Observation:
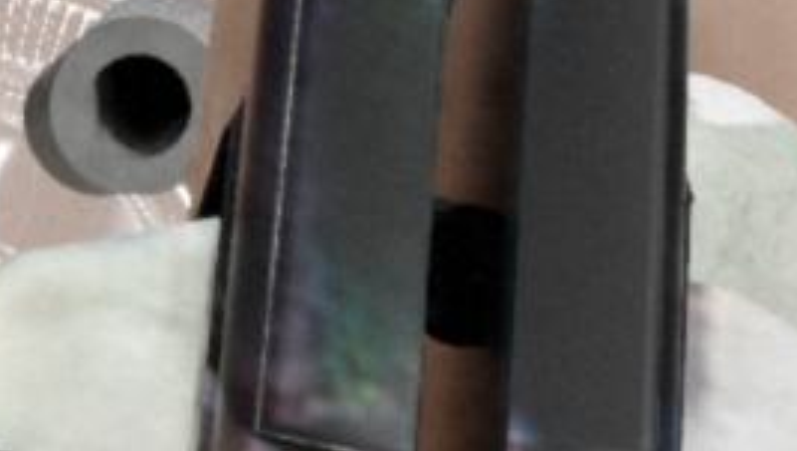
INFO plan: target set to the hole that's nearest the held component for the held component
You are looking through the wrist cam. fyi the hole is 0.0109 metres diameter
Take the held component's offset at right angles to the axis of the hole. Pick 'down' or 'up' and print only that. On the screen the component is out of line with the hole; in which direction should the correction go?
up
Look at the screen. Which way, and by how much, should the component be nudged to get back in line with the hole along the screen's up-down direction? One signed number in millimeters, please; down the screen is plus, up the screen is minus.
-3 mm
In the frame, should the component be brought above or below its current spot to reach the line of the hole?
Above
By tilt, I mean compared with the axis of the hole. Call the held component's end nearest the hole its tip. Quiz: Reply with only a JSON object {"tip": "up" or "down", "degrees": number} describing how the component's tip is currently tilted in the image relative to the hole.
{"tip": "down", "degrees": 6.2}
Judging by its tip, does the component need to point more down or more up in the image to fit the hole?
up
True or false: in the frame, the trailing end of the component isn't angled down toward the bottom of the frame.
True
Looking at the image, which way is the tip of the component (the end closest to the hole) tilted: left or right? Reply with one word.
left
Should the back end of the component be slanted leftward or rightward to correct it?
It should be slanted leftward.
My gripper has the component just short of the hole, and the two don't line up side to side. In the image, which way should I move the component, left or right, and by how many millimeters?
Left, 9 mm
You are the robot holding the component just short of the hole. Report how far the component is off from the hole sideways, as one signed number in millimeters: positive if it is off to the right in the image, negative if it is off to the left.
+9 mm
